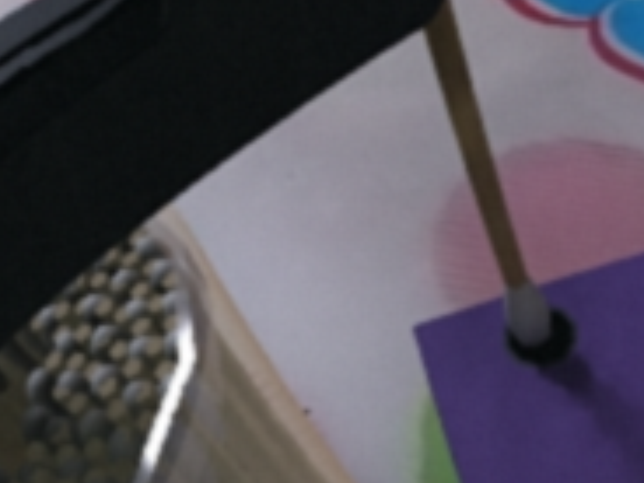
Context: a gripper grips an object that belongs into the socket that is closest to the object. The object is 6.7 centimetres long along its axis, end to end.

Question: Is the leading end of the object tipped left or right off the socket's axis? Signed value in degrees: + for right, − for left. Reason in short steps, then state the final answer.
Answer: Leading end at (536, 338)
30 mm back along its center line: (461, 106)
If it were straight, that would be at (500, 96)
The difference has a component of 39.9 px left
At about 14.15 px/mm, that's 39.9 / 14.15 = 2.8 mm
Its back end leans asin(2.8 / 30) = 5° that way, so its leading end points right
Final answer: 5

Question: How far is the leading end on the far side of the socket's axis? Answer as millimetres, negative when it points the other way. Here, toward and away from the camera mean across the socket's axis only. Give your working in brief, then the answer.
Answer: Leading end at (536, 338), socket at (540, 335)
Gap along the axis ≈ 0.5 mm
Pushed straight in, it lands at (536, 341)
Its miss has a component of 5.1 px to the near side
Scale that way ≈ 8.37 px/mm
Offset = 5.1 / 8.37 = 0.6 mm
Final answer: -0.6
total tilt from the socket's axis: 5 degrees
